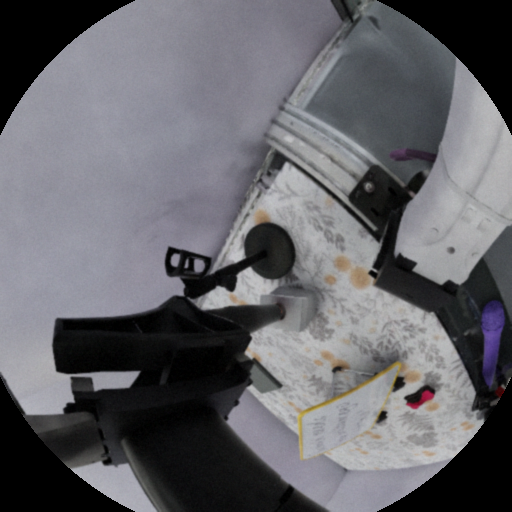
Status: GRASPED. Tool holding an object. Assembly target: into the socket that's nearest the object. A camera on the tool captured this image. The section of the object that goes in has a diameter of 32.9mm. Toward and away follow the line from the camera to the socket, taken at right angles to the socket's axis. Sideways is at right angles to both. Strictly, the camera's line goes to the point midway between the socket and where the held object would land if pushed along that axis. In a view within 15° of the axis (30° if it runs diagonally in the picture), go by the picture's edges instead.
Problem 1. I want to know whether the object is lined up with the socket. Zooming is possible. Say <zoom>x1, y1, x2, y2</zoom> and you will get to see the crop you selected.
<zoom>220, 280, 320, 380</zoom>
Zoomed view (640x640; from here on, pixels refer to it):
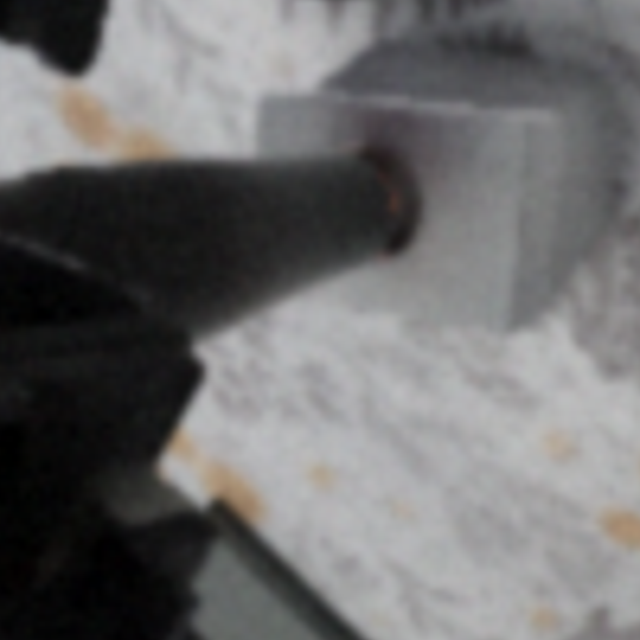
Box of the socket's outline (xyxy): [307, 143, 421, 266]
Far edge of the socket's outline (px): [309, 219]

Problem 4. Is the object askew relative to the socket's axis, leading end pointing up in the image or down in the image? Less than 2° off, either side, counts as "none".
none
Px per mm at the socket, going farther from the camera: 3.4
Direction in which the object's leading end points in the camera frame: [0.51, 0.14, 0.85]
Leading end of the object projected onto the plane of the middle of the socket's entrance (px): [356, 207]
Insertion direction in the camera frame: [0.49, 0.15, 0.86]
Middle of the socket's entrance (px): [363, 204]
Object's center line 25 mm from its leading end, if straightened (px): [312, 219]

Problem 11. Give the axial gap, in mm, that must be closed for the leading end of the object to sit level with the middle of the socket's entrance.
Unclear at this size: about 0 to 21 mm. A closer look would settle it.
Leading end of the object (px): [352, 208]
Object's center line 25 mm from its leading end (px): [310, 219]
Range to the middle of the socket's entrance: 34.0 cm
